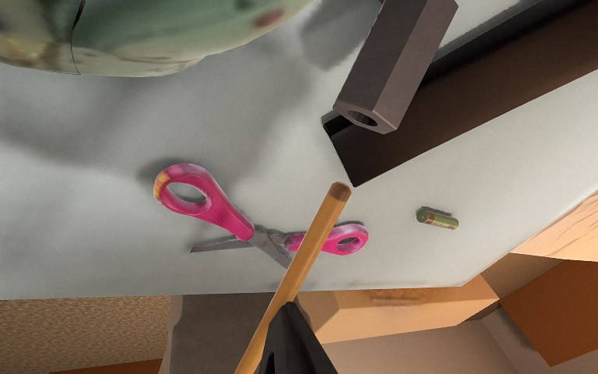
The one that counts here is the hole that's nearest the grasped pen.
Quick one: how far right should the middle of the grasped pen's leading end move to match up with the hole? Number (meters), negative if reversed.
-0.0042
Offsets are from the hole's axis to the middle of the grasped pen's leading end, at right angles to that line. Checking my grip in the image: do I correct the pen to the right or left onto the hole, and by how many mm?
Left, 4.2 mm
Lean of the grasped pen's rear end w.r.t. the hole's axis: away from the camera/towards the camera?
Away
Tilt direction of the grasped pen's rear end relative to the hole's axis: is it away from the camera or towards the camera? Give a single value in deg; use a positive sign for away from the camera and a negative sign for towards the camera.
15
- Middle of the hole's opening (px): [362, 118]
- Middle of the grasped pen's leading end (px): [343, 184]
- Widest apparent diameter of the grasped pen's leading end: 23 px
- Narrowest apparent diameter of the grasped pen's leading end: 5 px
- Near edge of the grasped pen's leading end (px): [342, 187]
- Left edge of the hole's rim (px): [346, 111]
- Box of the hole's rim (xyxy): [347, 110, 377, 126]
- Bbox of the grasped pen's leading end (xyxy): [333, 179, 353, 190]
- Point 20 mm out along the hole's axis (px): [336, 171]
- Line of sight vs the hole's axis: 75 degrees
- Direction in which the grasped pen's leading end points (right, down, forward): [0.40, -0.86, -0.31]
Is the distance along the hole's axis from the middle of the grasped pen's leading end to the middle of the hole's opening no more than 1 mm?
No
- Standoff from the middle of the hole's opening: 0.0230 m
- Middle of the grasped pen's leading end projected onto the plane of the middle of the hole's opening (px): [374, 122]
